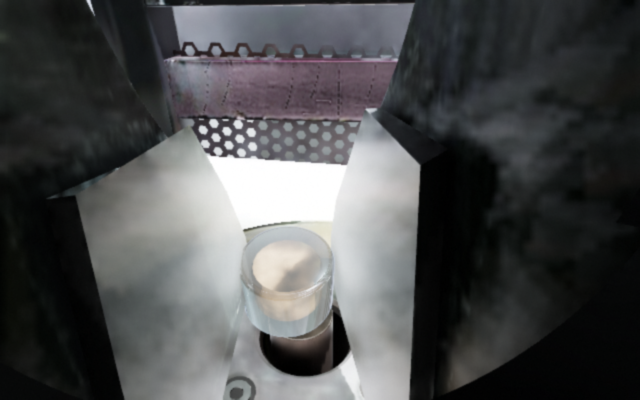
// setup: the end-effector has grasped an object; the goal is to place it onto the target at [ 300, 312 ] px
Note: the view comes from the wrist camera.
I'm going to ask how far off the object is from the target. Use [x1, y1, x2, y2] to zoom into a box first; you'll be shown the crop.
[180, 210, 360, 390]
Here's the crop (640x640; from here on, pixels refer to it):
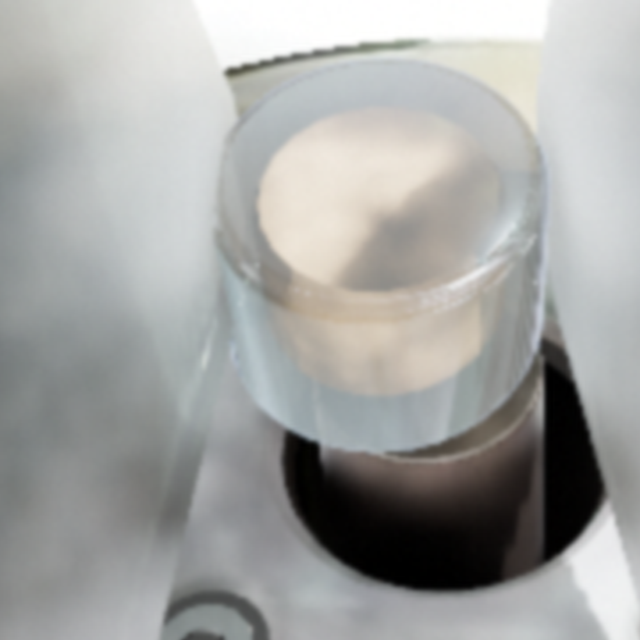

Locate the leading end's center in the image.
(387, 312)

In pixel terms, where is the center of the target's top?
(428, 365)

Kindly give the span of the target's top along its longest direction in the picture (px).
233 px

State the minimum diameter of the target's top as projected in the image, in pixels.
176 px

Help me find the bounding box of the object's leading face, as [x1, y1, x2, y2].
[229, 193, 541, 456]

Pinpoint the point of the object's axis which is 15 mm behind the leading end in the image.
(379, 186)

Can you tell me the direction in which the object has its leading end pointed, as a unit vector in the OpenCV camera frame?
[-0.02, 0.77, 0.63]

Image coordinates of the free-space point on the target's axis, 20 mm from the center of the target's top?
(418, 167)

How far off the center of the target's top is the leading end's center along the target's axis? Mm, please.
4 mm

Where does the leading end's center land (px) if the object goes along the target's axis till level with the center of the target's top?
(390, 351)

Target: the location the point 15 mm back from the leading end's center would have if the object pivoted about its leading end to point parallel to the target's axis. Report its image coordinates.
(376, 162)

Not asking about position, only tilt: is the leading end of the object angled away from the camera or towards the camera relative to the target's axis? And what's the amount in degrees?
away, 10°

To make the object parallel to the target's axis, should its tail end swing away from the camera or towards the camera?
away

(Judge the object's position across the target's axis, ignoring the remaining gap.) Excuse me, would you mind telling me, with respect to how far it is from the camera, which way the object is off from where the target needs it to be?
Too far from the camera

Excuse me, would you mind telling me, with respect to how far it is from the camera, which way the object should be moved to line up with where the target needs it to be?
Nearer the camera

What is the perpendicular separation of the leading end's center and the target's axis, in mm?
4 mm
